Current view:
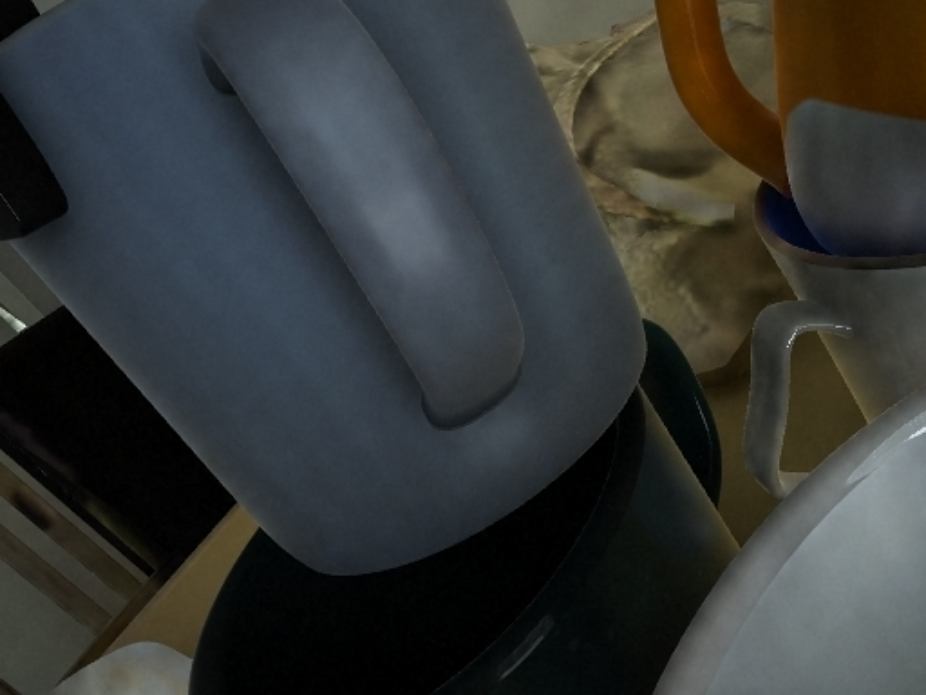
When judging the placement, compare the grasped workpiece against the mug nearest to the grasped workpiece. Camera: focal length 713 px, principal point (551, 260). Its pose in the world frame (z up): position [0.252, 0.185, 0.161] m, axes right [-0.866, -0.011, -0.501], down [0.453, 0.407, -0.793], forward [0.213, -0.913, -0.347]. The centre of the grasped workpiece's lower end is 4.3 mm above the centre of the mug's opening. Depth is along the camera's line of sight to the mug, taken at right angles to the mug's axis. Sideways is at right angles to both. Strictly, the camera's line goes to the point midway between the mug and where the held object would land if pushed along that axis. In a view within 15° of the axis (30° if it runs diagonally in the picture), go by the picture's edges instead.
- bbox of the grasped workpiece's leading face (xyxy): [294, 311, 649, 579]
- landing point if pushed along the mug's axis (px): (483, 436)
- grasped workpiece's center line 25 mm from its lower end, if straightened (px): (398, 325)
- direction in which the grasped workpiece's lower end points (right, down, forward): [0.46, 0.85, 0.26]
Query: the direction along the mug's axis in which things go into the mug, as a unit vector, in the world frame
[0.00, 0.00, -1.00]
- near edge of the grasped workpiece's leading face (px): (548, 489)
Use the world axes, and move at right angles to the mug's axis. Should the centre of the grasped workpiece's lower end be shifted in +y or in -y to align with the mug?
+y
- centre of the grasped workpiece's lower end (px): (471, 421)
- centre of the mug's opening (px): (409, 499)
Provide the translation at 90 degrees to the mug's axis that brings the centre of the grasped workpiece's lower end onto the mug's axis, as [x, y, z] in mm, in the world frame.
[15.6, 9.3, 0.0]
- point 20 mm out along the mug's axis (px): (347, 425)
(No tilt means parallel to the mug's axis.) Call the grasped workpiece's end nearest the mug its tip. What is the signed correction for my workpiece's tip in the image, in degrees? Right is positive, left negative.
5°
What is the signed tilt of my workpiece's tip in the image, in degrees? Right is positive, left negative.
-5°
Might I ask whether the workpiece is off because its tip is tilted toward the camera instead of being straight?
Yes
